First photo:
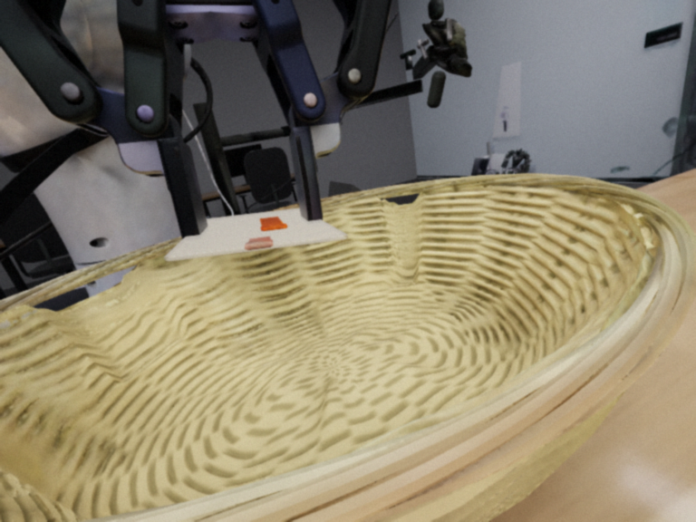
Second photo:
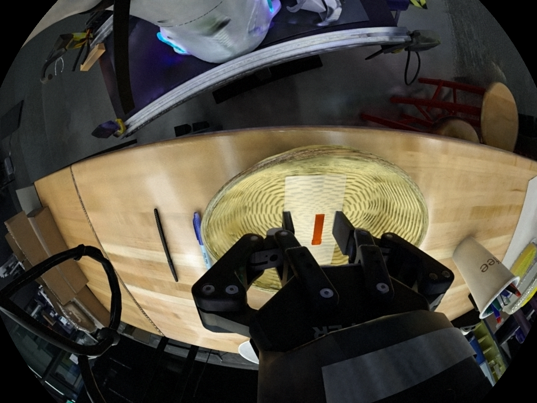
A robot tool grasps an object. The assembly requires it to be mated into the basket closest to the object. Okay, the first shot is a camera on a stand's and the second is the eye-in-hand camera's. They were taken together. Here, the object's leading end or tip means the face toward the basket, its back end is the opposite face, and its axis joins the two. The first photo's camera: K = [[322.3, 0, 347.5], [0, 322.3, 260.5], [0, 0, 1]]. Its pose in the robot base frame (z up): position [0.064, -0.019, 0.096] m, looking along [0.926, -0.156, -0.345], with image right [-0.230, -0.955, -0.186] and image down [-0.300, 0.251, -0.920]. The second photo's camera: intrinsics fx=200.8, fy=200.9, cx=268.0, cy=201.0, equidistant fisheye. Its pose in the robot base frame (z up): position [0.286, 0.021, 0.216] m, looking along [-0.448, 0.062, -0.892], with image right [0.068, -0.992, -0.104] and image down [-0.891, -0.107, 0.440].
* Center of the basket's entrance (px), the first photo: (305, 249)
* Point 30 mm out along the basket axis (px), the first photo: (283, 160)
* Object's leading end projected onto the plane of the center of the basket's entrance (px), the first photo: (261, 243)
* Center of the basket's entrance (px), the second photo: (322, 243)
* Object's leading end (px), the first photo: (256, 227)
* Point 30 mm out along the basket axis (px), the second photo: (326, 265)
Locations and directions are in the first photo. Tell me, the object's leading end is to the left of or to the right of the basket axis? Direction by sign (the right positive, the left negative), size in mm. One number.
-14.9
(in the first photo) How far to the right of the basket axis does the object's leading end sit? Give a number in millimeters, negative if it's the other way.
-14.9
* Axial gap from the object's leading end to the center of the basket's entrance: 6.6 mm
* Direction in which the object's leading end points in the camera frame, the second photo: [-0.02, -0.40, 0.92]
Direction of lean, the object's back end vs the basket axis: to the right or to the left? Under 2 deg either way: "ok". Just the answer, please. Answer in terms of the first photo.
Right
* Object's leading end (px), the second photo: (311, 224)
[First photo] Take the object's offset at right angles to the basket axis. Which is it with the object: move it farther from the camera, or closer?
Move it closer to the camera, 24.4 mm.
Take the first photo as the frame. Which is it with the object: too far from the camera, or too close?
Too far from the camera, 24.4 mm.
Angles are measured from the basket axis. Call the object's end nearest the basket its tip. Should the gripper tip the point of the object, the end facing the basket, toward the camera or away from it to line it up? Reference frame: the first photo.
Away from it
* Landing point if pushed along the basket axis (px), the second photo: (311, 220)
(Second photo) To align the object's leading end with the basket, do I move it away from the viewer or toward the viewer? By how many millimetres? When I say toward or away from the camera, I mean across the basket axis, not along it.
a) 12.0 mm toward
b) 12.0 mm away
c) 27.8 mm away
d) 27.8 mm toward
c
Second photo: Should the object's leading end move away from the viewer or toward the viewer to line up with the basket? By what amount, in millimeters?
27.8 mm away
